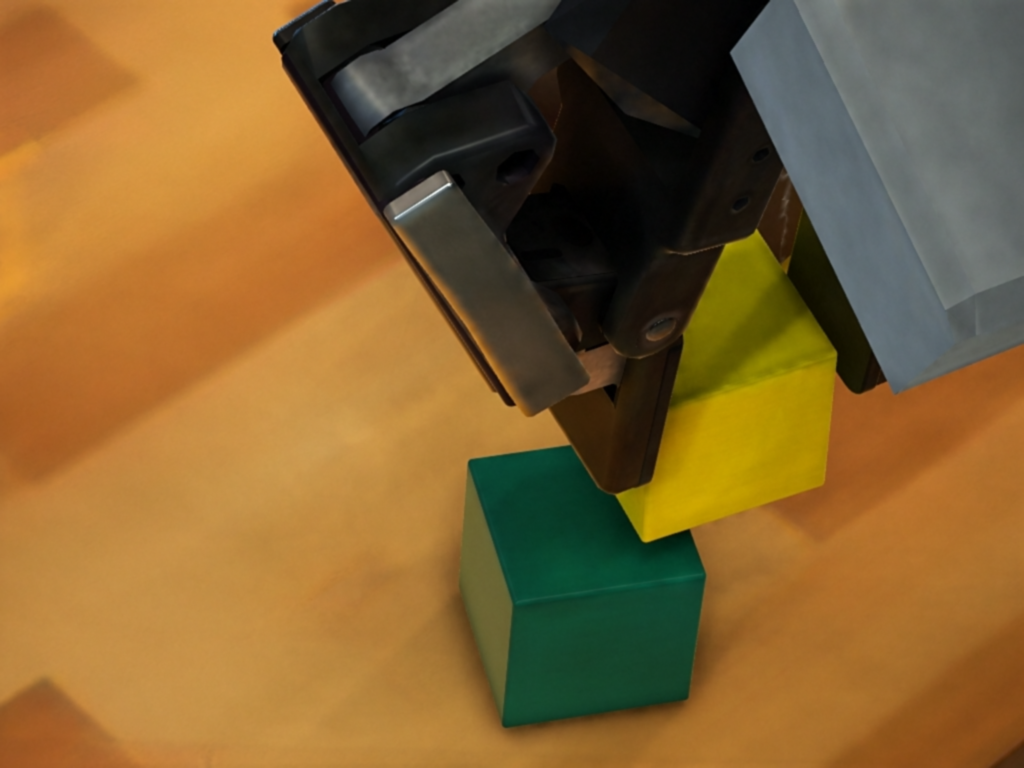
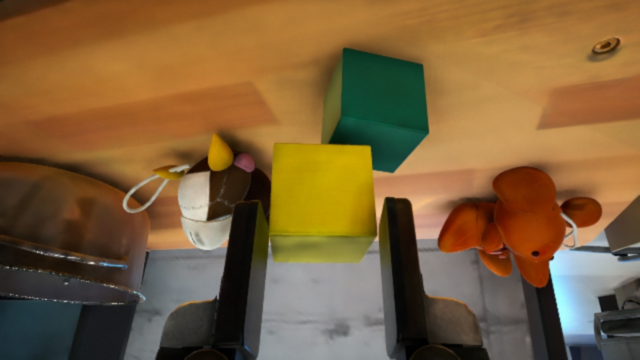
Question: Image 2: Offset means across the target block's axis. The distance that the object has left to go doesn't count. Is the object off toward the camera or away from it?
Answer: toward
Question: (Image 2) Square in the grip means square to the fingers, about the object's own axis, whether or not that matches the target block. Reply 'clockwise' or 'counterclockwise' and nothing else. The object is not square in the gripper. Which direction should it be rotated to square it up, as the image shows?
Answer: counterclockwise
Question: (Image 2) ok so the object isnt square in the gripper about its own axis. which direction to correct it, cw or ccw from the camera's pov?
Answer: ccw
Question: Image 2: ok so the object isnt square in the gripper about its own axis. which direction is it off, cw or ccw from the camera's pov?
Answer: cw
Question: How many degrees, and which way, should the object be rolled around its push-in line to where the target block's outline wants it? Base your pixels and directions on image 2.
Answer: 9° clockwise.
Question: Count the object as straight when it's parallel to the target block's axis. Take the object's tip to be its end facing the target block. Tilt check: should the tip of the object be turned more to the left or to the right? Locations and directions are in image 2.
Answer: right
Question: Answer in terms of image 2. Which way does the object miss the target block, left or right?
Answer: left
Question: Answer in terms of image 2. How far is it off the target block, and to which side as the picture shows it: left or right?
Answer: 17.0 mm to the left
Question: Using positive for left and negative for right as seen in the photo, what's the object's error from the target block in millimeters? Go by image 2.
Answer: +17.0 mm
